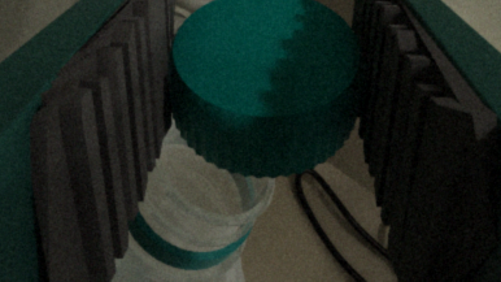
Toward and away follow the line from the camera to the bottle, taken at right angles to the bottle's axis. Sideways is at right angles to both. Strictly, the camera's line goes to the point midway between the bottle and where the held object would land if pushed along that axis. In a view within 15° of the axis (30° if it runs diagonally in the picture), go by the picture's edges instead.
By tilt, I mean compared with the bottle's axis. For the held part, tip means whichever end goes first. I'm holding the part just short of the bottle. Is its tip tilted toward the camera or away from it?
Away from the camera.
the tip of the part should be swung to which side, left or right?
left
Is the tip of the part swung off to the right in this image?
Yes.
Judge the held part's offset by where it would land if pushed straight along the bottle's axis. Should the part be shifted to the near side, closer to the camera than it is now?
No
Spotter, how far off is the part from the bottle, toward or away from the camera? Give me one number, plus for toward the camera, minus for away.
+3.2 mm
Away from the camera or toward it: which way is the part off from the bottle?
toward
